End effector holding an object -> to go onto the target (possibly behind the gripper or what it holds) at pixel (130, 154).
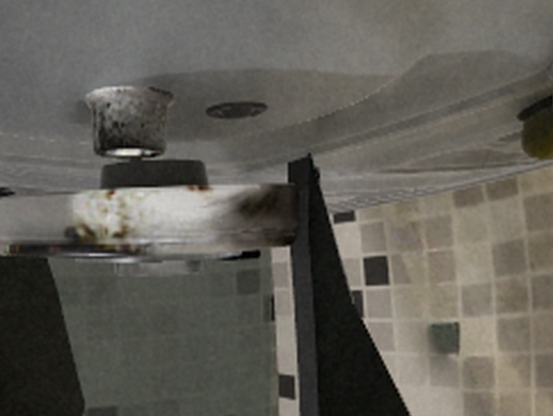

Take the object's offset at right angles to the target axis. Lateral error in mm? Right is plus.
4.7 mm
